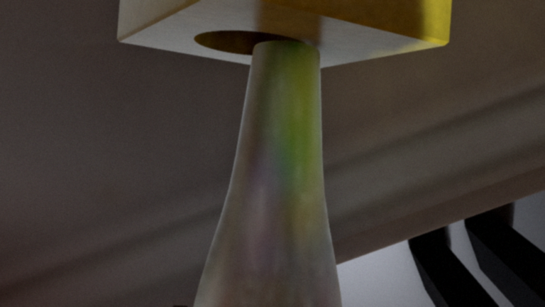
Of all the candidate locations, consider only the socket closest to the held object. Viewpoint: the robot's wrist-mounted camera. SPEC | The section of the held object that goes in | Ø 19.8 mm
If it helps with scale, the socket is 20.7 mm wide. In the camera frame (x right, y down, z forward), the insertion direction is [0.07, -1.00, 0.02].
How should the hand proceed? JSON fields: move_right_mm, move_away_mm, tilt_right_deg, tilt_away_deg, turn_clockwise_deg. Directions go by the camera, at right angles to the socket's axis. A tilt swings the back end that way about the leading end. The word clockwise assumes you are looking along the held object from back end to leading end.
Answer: {"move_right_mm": -6.3, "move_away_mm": 0.7, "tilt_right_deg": 0, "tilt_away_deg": 3, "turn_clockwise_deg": 0}

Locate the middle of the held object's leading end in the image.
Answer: (286, 48)

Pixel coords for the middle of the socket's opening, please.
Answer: (251, 44)

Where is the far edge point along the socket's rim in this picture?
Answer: (252, 55)

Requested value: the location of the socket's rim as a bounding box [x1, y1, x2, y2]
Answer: [193, 30, 309, 56]

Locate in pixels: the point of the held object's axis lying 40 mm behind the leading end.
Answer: (270, 275)

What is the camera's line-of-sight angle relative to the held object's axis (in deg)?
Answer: 75°

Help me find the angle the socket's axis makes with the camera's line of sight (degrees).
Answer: 78°

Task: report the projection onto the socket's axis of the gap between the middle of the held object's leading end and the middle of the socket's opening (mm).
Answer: 0.5 mm

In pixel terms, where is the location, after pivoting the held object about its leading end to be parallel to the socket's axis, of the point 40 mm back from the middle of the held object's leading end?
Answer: (270, 273)

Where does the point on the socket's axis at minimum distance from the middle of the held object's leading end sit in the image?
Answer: (251, 47)

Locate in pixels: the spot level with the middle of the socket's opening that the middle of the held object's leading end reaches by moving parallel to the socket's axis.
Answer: (287, 46)
